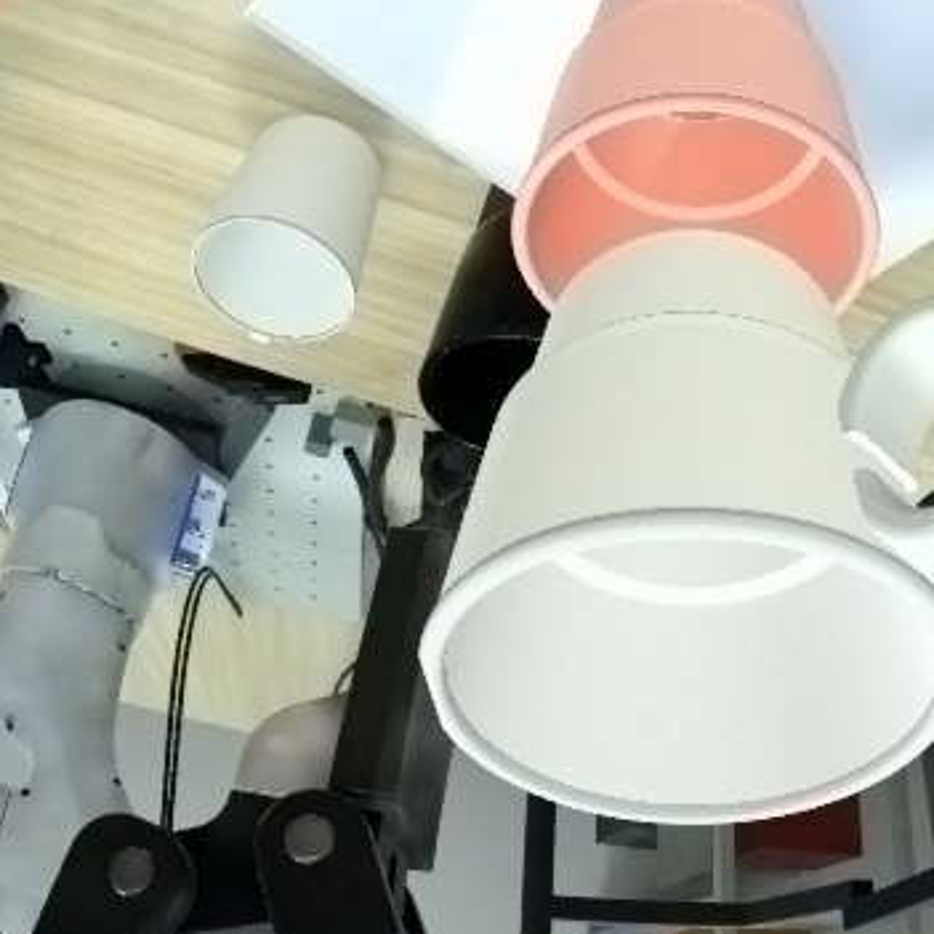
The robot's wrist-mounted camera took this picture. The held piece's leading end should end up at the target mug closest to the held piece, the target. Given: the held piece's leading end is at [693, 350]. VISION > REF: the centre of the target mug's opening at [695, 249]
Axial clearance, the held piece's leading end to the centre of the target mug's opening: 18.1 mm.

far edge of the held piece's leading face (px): [692, 456]
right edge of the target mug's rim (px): [864, 253]
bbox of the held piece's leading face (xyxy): [548, 224, 839, 456]
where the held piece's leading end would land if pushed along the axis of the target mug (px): [694, 269]
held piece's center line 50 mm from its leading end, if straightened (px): [690, 640]
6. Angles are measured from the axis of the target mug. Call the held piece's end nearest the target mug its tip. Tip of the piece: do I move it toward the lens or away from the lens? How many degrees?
Toward the lens, 12°
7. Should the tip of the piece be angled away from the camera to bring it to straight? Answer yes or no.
no
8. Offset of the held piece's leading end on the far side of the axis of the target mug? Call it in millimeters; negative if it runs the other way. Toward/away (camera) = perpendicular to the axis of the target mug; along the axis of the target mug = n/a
5
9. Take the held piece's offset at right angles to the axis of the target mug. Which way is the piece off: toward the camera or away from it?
Away from the camera, 5 mm.
